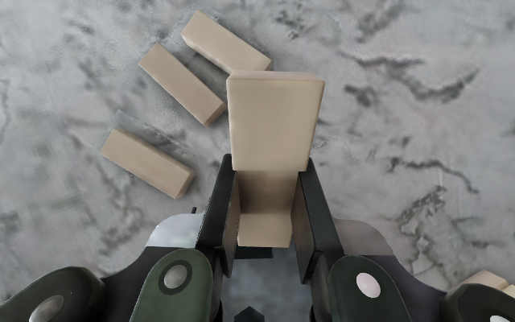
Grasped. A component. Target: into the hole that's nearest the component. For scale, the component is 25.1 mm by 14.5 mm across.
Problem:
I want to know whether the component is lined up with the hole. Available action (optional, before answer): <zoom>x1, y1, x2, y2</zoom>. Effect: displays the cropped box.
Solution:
<zoom>140, 30, 430, 320</zoom>
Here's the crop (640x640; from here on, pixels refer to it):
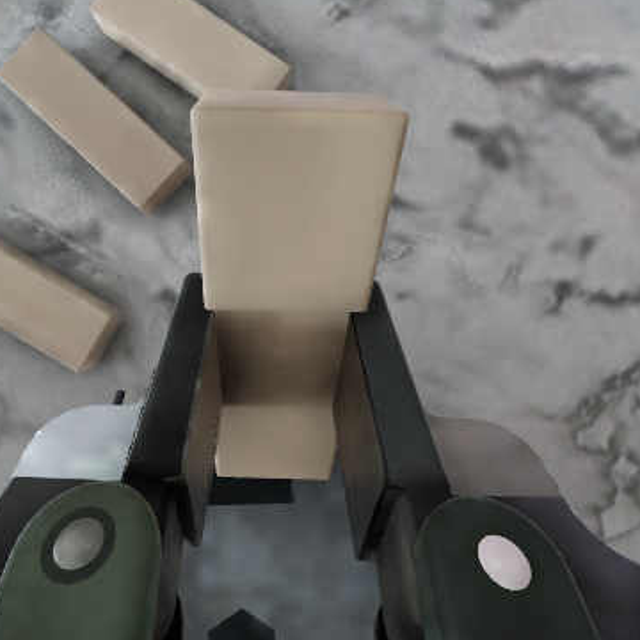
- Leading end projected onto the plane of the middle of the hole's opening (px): (275, 497)
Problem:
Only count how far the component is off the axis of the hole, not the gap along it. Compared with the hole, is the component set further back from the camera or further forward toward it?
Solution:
Further forward
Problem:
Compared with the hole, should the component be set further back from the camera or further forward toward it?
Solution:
Further back
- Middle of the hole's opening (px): (245, 476)
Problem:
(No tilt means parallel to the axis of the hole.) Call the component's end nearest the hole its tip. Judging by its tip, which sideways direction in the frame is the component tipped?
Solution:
Left
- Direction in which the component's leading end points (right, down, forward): [-0.02, 0.82, 0.57]
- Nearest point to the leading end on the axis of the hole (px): (240, 430)
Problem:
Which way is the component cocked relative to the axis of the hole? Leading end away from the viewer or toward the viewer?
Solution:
Away
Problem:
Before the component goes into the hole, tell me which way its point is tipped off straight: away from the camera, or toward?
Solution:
Away
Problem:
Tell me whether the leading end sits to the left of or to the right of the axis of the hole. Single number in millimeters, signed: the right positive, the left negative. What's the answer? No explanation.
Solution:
7.4
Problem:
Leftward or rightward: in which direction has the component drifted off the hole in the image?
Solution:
Rightward
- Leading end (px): (273, 450)
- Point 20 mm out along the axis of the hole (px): (240, 427)
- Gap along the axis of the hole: 19.0 mm
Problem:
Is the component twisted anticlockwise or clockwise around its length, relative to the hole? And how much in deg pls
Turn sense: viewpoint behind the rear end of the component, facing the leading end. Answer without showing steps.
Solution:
Clockwise, 1.3°
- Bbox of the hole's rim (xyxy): [194, 450, 295, 506]
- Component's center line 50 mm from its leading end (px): (285, 268)
